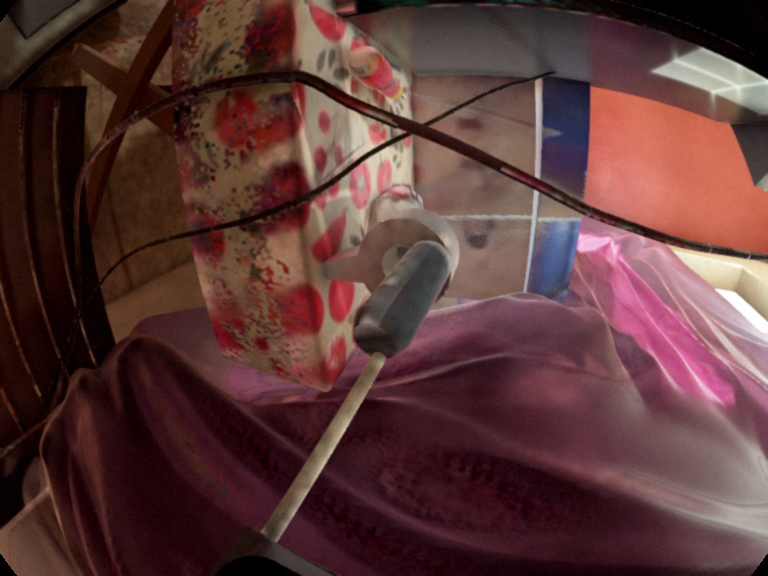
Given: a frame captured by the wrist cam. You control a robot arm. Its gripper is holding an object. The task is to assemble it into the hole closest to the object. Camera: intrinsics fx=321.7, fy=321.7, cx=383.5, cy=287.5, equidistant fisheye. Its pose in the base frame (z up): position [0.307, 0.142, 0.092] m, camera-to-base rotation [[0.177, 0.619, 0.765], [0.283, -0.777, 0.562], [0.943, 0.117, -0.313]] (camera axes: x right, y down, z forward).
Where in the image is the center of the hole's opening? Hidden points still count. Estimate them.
(402, 266)

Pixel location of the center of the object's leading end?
(432, 257)

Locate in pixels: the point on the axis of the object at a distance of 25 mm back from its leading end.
(415, 284)

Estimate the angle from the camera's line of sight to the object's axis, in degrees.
33

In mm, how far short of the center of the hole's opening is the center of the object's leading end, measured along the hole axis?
5.0 mm

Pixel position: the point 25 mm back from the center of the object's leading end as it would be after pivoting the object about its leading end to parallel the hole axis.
(420, 274)

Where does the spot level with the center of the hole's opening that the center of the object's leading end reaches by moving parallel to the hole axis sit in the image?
(434, 254)

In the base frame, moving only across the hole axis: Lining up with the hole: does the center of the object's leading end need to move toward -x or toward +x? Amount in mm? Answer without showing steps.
7.4 mm +x

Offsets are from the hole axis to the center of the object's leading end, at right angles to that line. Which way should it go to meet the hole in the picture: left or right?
Left

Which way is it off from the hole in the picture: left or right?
Right

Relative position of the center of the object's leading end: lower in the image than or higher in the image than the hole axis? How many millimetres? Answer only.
8.7 mm higher

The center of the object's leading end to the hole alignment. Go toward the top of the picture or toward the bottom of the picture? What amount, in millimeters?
8.7 mm down

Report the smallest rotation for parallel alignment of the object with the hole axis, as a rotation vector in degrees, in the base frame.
[-5, 3, -11]

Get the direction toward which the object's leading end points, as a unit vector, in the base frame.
[0.30, 0.95, 0.10]

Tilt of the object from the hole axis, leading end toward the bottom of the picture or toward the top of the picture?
up

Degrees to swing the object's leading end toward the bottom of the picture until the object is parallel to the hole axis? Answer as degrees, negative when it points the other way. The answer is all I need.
11

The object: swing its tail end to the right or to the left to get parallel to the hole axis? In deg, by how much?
5 degrees right
